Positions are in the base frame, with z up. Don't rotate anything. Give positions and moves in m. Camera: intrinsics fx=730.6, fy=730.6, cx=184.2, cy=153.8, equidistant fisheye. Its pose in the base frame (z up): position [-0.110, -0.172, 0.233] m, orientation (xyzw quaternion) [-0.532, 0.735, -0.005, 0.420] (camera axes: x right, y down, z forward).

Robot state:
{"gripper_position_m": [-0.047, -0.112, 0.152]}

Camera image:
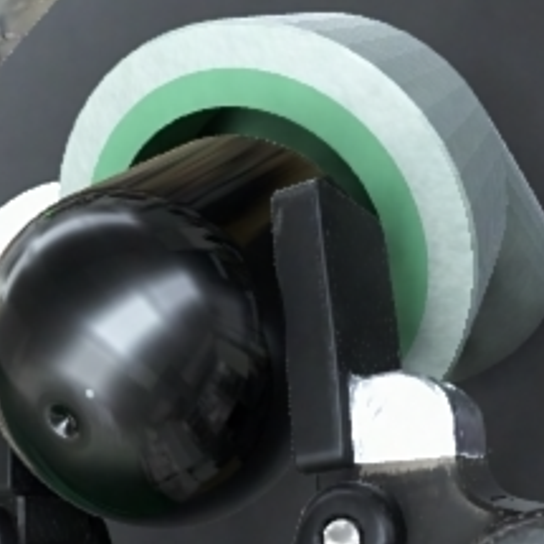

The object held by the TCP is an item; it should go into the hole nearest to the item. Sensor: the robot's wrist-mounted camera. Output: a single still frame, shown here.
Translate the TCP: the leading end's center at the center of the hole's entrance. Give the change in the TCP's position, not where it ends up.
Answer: [0.004, 0.000, 0.000]
